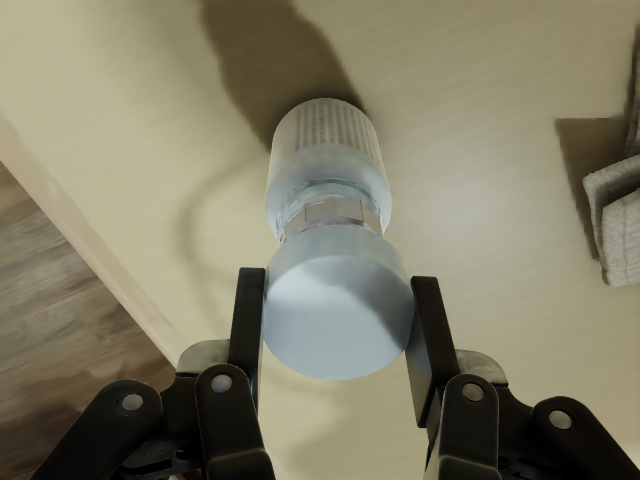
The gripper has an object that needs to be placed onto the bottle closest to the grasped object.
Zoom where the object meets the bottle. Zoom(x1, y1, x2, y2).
zoom(210, 90, 470, 350)
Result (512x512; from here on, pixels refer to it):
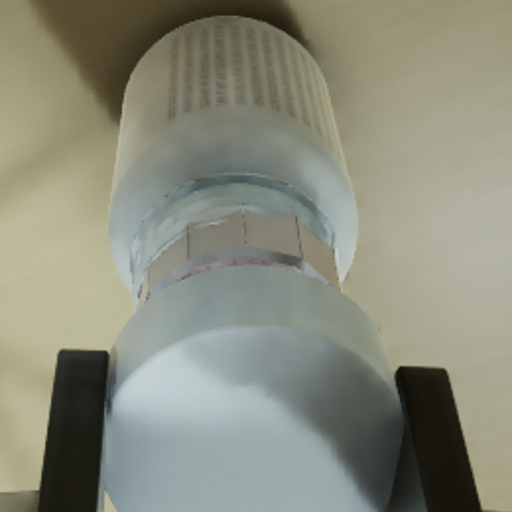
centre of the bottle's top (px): (243, 338)
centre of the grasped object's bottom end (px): (248, 390)
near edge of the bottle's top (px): (237, 245)
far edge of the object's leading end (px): (255, 501)
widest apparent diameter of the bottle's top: 217 px
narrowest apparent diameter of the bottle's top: 174 px
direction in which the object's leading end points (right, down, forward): [-0.02, -0.50, 0.86]
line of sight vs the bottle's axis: 35.7°
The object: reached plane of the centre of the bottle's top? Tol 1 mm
no
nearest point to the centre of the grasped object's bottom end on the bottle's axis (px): (249, 434)
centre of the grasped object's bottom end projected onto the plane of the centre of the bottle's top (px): (241, 297)
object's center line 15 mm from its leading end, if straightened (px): (252, 455)
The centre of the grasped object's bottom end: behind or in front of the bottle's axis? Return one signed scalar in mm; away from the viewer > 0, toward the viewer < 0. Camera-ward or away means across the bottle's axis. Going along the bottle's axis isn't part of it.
-8.9
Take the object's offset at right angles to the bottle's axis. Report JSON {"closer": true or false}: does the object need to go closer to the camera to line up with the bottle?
{"closer": false}
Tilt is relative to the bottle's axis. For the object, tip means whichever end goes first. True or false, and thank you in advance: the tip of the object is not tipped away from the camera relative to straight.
False
